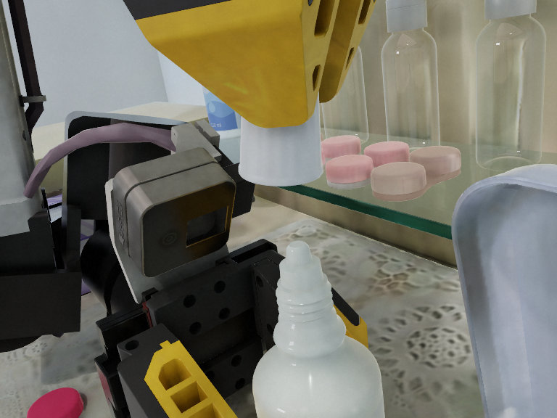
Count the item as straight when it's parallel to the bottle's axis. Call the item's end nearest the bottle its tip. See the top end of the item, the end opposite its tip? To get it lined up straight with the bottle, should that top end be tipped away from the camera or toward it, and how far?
Away from the camera, 3.2 degrees.
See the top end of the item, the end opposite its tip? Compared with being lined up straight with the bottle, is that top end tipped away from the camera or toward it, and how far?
Toward the camera, 3.2 degrees.
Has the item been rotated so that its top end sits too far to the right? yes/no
yes
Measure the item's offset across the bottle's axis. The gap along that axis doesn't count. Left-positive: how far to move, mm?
-1.4 mm
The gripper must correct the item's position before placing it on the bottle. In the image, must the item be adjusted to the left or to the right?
To the right
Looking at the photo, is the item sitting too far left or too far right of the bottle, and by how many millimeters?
Too far left, 1.4 mm
